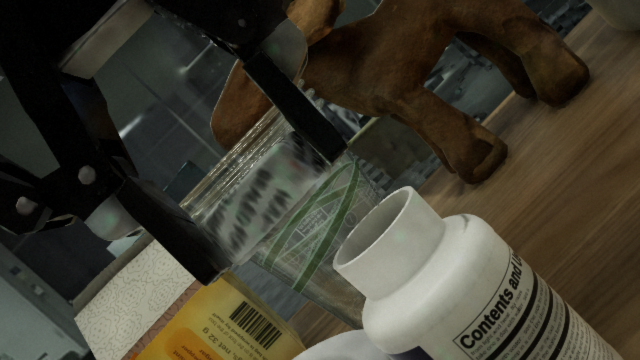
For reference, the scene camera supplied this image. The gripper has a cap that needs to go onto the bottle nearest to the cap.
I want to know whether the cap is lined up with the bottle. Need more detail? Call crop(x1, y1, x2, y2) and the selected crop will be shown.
crop(200, 60, 500, 360)
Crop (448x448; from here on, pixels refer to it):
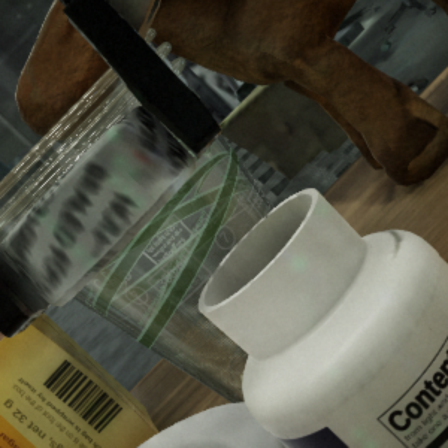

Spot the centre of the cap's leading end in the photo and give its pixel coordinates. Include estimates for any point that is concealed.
[129, 237]

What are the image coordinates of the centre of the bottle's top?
[256, 248]

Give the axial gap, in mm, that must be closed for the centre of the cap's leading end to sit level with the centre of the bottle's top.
17 mm

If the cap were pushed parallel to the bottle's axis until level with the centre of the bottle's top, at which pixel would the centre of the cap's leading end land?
[193, 298]

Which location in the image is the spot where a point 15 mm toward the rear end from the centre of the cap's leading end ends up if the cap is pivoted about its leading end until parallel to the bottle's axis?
[72, 183]

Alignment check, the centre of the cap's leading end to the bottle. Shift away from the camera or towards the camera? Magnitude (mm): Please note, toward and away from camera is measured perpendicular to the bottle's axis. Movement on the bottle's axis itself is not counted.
Towards, 9 mm

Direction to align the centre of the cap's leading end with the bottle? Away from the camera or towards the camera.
Towards

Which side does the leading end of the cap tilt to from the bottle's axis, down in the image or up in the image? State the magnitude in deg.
Down, 1 degree

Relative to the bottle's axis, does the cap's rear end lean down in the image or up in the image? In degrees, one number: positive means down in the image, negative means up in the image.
-1

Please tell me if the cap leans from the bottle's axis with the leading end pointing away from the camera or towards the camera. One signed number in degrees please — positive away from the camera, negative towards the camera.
-5

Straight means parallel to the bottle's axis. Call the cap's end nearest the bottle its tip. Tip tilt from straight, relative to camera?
5° toward the camera.

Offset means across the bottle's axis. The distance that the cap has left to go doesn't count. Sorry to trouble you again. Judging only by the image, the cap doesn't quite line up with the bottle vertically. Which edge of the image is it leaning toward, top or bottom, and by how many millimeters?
Bottom, 15 mm

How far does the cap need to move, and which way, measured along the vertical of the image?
15 mm toward the top

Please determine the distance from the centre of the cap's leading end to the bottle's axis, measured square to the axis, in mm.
18 mm
